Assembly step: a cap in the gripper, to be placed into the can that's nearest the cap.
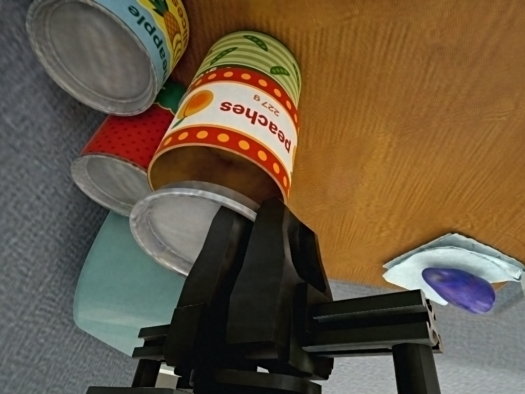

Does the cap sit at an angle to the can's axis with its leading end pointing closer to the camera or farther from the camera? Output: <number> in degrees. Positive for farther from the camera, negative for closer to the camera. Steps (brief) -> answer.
If it were straight, the cap would be seen about 61° from end-on
It's seen about 56° from end-on
Its tail end leans 61 - 56 = 5° closer to the camera, so its leading end points farther from the camera
Answer: 5
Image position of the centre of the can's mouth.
(217, 195)
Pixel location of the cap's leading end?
(214, 231)
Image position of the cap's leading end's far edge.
(202, 263)
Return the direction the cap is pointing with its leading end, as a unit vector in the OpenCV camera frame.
[0.21, -0.71, 0.67]
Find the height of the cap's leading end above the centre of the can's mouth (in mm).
18.5 mm
